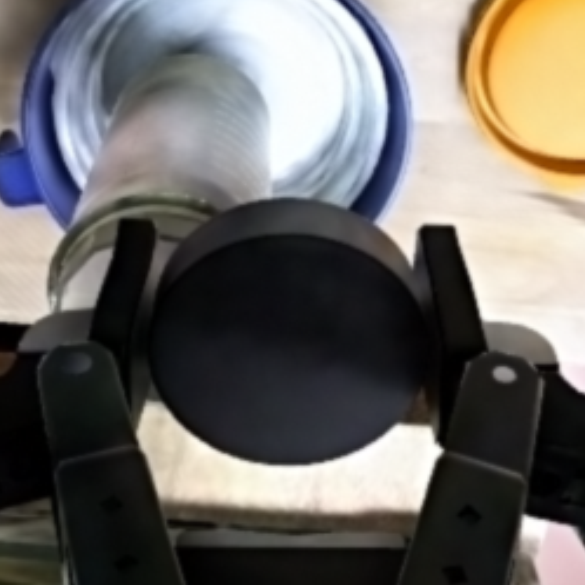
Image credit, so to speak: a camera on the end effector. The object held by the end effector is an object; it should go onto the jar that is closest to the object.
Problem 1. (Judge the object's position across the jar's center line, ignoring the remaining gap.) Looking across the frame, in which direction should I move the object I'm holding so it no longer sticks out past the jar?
To the left.
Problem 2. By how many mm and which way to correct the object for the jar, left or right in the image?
25.6 mm left
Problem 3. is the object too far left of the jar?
no
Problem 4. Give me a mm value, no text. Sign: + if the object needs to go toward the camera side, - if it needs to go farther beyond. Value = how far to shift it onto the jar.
-16.1
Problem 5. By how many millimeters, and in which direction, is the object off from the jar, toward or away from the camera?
16.1 mm toward the camera
